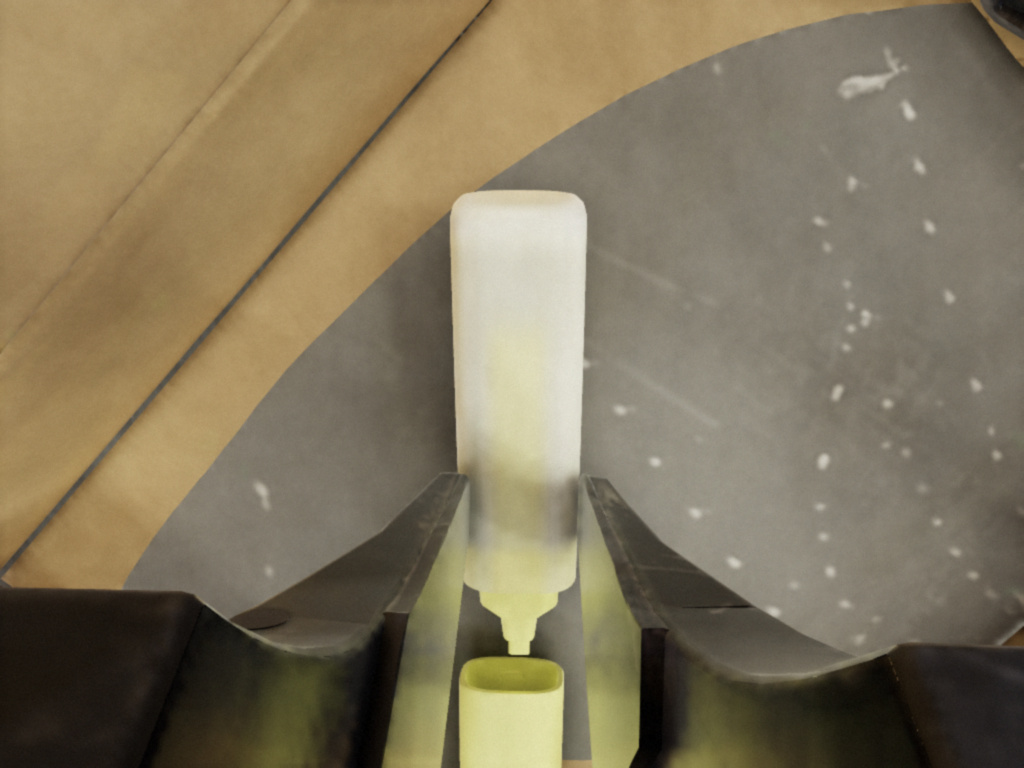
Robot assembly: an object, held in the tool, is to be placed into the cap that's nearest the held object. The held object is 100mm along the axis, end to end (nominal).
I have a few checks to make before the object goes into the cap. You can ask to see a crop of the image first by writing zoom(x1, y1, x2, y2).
zoom(380, 488, 660, 768)
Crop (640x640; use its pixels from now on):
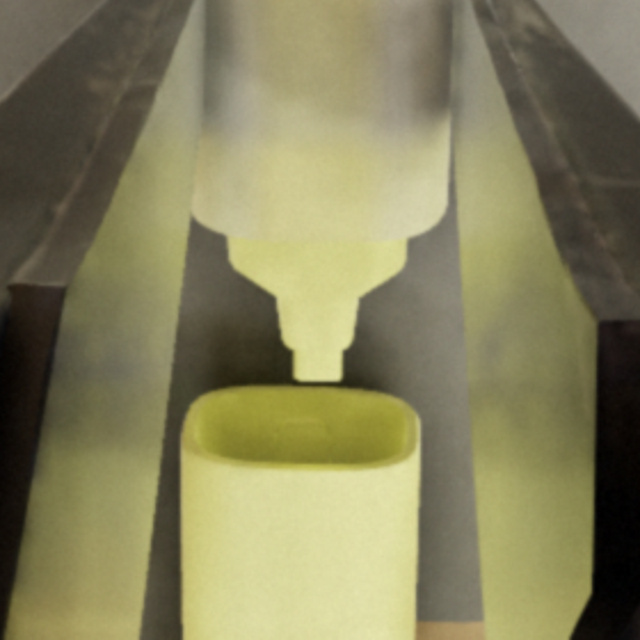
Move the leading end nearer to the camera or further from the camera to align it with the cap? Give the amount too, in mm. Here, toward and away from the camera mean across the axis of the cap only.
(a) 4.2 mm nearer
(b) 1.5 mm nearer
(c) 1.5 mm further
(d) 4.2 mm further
d
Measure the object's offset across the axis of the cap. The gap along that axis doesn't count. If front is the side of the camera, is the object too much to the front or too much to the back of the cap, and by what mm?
Too much to the front, 4.2 mm.
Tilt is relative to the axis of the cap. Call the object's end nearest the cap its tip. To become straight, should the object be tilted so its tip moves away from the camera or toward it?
It should be tilted so its tip moves toward the camera.
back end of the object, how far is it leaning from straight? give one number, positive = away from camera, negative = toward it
-16°
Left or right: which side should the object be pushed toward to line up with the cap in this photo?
left
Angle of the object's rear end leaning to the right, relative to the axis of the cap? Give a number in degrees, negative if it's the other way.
-1
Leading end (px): (317, 377)
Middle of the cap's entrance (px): (301, 426)
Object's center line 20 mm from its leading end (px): (317, 211)
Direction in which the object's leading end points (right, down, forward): [0.00, 0.91, 0.42]
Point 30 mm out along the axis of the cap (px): (304, 139)
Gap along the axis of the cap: 7.6 mm
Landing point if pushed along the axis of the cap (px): (316, 449)
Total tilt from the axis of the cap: 16°
